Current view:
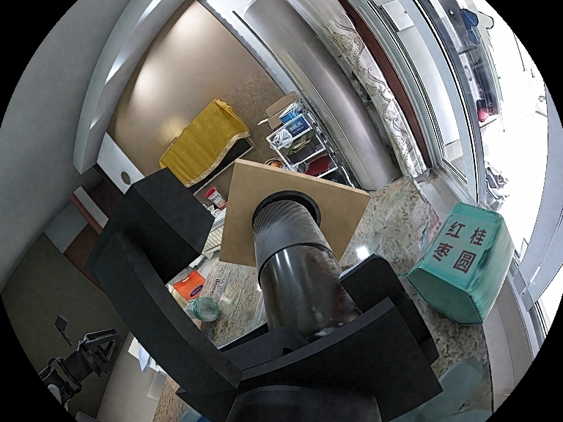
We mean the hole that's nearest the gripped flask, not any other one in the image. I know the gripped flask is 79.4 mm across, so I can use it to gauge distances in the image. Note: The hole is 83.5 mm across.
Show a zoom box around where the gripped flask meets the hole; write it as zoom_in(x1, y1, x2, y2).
zoom_in(160, 160, 380, 380)
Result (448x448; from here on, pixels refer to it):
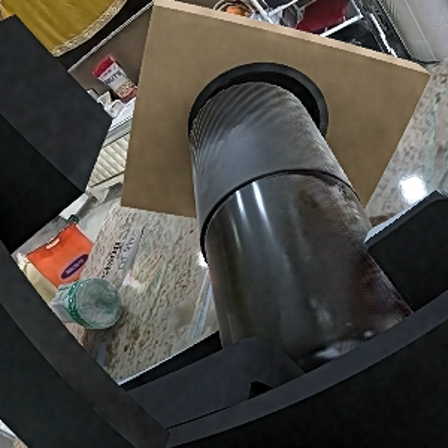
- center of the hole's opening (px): [259, 128]
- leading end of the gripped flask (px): [251, 139]
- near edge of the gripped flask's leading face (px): [237, 84]
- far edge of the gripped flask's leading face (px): [264, 186]
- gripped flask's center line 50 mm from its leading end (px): [266, 183]
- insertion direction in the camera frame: [-0.11, -0.46, 0.88]
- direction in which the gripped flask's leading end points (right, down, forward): [-0.15, -0.41, 0.90]
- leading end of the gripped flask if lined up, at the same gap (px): [261, 137]
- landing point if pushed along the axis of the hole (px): [249, 130]
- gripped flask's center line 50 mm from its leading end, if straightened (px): [263, 187]
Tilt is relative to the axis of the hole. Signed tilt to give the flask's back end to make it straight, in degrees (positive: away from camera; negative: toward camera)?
+2°
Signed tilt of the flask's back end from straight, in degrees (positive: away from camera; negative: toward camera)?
-2°
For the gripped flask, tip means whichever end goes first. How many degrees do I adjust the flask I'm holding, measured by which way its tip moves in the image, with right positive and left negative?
3°
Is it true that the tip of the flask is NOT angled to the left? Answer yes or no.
no
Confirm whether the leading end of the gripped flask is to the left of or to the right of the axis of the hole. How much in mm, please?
left, 6.6 mm
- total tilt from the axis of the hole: 4°
